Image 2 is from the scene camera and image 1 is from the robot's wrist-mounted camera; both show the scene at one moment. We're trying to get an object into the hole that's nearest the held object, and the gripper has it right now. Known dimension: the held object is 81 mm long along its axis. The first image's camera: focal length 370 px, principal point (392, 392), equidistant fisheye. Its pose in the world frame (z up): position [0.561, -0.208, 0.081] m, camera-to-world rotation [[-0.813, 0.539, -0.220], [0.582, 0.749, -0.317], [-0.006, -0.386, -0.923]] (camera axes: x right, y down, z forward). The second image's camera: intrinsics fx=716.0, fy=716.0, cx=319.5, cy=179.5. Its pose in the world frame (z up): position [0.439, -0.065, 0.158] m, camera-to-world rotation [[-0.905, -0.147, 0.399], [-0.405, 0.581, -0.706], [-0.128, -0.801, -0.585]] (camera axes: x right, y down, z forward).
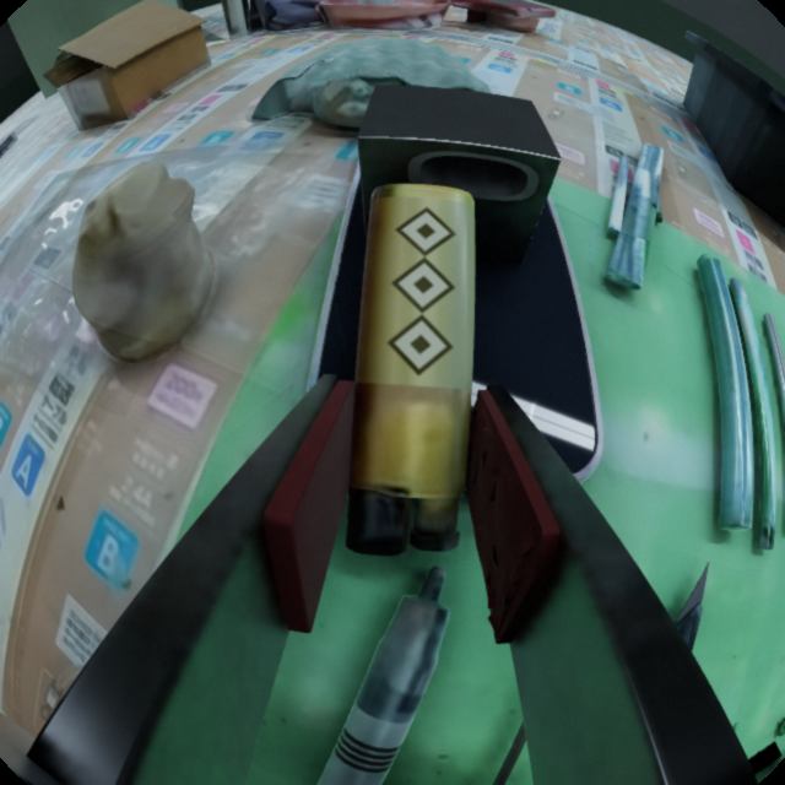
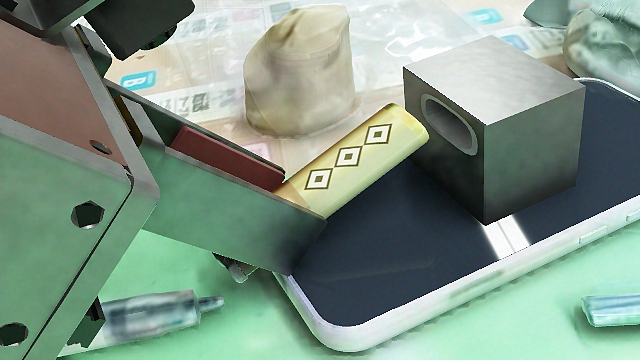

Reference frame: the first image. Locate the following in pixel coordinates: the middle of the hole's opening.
(474, 176)

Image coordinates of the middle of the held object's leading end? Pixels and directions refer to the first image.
(423, 192)

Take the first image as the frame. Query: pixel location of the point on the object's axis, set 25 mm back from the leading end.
(418, 289)

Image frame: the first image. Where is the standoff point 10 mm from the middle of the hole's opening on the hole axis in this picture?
(477, 199)

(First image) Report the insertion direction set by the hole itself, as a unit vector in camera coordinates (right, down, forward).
[0.08, -0.92, 0.38]

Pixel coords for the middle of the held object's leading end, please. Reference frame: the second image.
(410, 119)

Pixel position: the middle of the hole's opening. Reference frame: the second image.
(447, 123)

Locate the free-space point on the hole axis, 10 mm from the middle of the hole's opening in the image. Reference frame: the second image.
(422, 133)

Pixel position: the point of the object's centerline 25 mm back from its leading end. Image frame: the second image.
(353, 162)

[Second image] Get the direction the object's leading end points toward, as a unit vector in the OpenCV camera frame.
[0.80, -0.60, 0.08]

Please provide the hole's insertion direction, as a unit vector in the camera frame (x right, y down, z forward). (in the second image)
[0.89, -0.35, 0.28]

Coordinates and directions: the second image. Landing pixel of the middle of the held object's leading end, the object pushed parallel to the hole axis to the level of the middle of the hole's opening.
(427, 112)

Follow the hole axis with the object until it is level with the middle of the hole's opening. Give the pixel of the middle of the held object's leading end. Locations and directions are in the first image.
(423, 177)

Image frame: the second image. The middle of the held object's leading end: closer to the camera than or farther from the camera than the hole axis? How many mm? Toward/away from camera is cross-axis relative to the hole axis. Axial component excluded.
11.1 mm farther

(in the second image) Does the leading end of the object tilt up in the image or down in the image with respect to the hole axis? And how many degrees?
16° up

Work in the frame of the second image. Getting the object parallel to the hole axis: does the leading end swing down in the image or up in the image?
Down

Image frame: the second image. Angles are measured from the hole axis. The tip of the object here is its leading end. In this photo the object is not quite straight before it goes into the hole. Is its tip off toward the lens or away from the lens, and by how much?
Toward the lens, 12°

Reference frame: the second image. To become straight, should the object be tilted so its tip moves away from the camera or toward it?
It should be tilted so its tip moves away from the camera.

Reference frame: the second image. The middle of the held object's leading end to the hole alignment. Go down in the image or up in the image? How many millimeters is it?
5.9 mm down

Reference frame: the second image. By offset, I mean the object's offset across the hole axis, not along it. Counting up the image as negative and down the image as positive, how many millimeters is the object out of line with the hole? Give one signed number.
-5.9 mm
